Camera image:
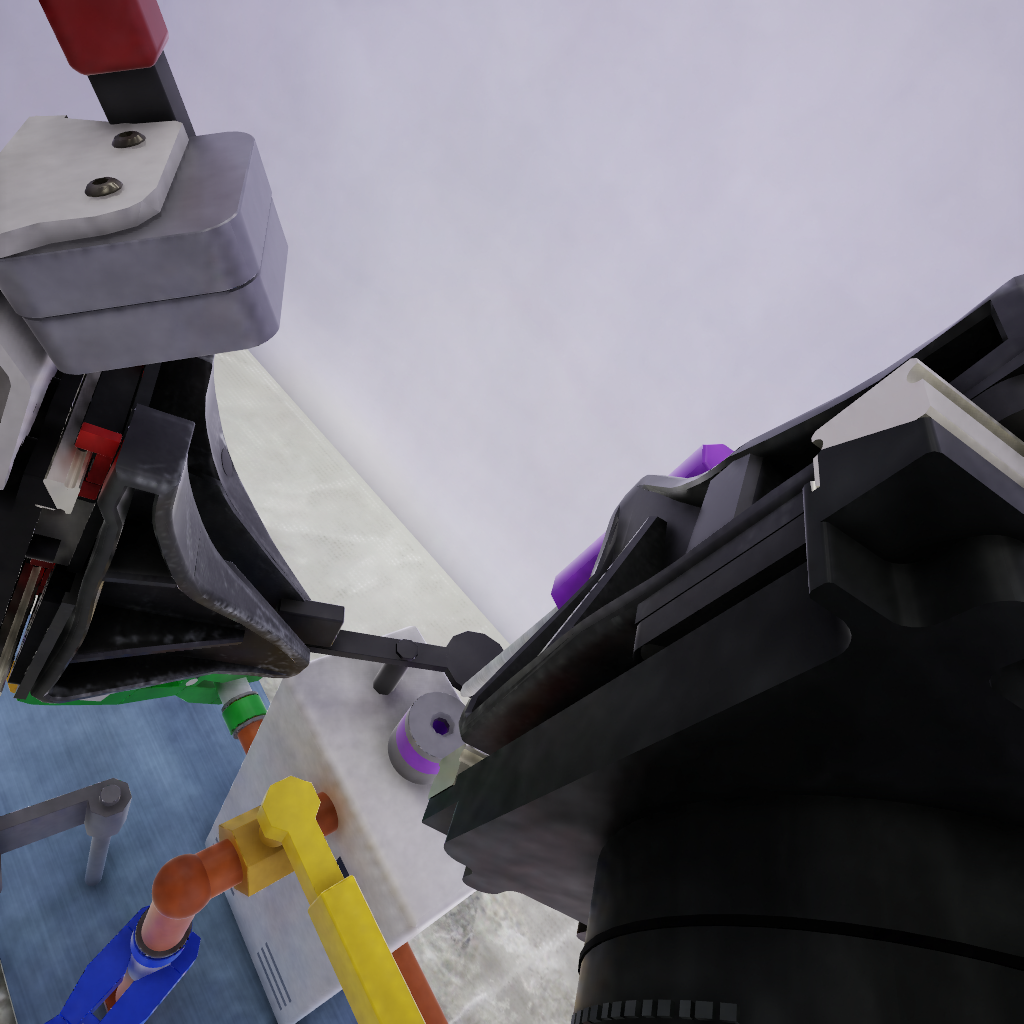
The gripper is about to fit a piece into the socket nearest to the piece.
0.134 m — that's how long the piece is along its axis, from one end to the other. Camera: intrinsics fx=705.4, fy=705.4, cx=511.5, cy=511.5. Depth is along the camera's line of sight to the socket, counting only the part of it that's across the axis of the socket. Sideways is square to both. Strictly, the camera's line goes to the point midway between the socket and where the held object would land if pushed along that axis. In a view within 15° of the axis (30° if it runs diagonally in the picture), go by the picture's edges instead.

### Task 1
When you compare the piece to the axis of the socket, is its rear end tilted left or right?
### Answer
Right
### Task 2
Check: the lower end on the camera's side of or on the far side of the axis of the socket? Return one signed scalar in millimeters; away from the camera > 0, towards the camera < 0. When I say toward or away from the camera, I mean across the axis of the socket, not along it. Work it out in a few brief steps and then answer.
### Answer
Lower end at (463, 693), socket at (442, 724)
Gap along the axis ≈ 31.1 mm
Pushed straight in, it lands at (431, 732)
Its miss has a component of 13.8 px towards the camera
Scale that way ≈ 2.25 px/mm
Offset = 13.8 / 2.25 = 6.1 mm
Answer: -6.1
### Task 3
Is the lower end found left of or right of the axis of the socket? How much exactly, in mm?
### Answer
Left, 1.3 mm
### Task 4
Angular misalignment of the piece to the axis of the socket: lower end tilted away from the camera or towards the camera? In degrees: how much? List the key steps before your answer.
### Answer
If it were straight, the piece would be seen about 37° from end-on
It's seen about 36° from end-on
Its rear end leans 37 - 36 = 1° towards the camera, so its lower end points away from the camera
Answer: Away, 1°
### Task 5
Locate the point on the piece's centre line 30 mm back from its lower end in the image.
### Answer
(505, 658)
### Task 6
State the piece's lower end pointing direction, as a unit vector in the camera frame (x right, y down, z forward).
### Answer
[-0.51, 0.55, 0.66]
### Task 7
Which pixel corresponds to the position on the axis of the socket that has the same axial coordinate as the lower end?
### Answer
(474, 685)
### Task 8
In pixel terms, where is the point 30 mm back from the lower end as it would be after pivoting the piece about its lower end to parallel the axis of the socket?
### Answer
(499, 650)
